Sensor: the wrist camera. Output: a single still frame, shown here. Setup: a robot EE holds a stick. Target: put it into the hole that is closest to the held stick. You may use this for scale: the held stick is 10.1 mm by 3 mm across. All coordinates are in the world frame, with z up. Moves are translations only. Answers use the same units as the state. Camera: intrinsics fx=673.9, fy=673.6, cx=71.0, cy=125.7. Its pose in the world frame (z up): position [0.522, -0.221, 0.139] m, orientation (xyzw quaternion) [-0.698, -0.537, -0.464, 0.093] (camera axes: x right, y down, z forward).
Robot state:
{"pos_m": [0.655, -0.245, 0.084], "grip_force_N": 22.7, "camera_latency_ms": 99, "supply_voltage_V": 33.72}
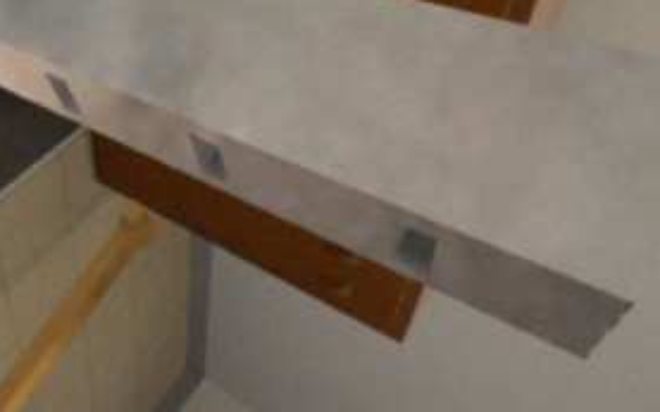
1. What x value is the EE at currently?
0.655 m
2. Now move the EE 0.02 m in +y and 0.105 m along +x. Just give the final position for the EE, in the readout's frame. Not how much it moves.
[0.760, -0.225, 0.084]
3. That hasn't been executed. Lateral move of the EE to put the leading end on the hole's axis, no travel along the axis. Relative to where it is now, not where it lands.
[0.002, 0.001, 0.003]
